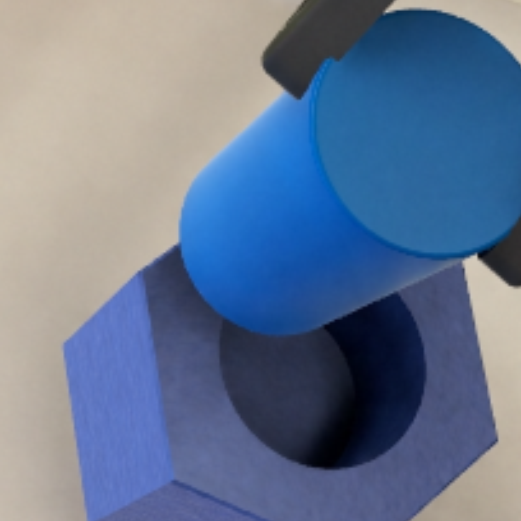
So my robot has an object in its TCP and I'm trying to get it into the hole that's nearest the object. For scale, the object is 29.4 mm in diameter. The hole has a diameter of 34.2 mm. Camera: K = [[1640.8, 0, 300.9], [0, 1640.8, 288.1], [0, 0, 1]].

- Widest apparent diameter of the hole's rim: 224 px
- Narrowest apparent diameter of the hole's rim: 199 px
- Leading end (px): [275, 237]
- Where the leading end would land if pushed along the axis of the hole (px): [249, 258]
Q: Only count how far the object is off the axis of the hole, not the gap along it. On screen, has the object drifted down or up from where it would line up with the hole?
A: Up
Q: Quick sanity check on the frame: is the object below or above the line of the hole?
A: Above
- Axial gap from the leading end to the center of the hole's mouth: 11 mm
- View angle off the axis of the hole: 26.3°
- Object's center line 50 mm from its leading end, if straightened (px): [423, 116]
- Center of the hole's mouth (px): [324, 358]
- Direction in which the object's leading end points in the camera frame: [-0.32, 0.17, 0.93]
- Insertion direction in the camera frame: [-0.37, 0.26, 0.89]
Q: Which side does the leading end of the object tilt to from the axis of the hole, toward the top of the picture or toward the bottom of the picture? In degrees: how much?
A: Up, 5.5°
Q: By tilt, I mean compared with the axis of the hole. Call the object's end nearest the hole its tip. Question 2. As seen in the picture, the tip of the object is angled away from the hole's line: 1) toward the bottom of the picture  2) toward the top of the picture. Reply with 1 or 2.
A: 2
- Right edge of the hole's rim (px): [425, 368]
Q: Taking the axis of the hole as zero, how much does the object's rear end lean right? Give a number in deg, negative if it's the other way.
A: -3.1
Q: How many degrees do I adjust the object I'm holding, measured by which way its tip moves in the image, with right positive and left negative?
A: -3.1°
